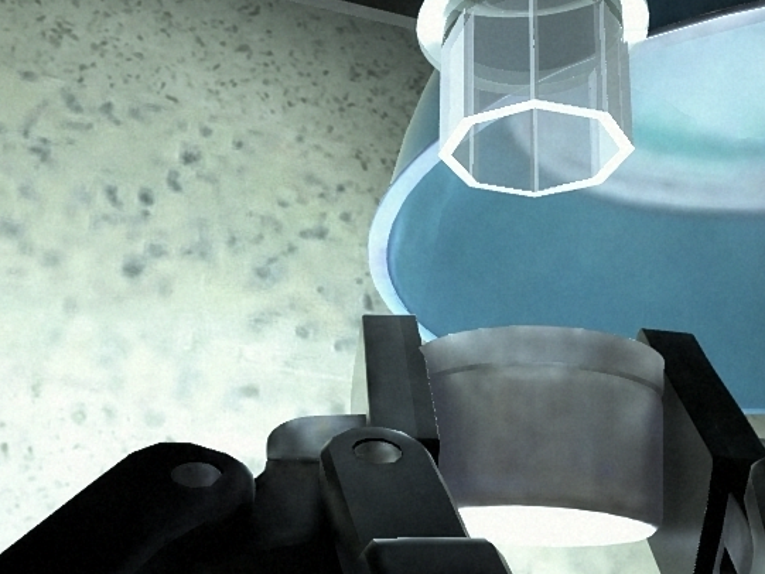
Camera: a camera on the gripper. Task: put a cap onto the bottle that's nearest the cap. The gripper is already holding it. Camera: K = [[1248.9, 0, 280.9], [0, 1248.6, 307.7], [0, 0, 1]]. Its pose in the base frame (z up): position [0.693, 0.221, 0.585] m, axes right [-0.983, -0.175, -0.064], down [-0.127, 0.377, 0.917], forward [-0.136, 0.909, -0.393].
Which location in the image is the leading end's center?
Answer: [535, 357]
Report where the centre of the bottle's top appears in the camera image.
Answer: [534, 152]
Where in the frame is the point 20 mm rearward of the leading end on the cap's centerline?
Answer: [533, 513]
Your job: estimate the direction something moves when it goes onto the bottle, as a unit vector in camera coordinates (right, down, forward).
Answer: [0.06, -0.92, 0.39]
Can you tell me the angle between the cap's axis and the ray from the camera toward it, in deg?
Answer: 75 deg
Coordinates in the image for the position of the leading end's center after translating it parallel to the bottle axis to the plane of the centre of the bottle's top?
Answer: [531, 145]
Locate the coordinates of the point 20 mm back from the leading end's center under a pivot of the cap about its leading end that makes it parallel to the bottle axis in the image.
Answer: [538, 509]
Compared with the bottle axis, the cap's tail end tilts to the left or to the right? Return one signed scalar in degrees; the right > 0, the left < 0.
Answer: -2
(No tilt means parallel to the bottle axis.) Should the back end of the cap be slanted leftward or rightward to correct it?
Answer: It should be slanted rightward.
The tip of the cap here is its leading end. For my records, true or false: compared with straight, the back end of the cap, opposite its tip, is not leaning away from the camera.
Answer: False
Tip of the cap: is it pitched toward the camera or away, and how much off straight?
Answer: Toward, 7°
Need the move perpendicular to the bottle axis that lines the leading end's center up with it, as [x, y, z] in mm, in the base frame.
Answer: [-1.1, 1.9, 0.0]
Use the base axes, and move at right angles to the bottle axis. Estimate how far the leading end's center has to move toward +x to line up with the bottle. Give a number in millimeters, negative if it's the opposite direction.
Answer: -1.1
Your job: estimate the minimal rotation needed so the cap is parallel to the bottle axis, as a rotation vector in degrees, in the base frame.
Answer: [7, 1, 0]
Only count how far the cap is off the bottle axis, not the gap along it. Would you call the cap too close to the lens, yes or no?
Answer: Yes
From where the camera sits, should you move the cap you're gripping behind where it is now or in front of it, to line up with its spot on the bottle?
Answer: Behind
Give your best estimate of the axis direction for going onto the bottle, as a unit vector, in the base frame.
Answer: [0.00, 0.00, -1.00]
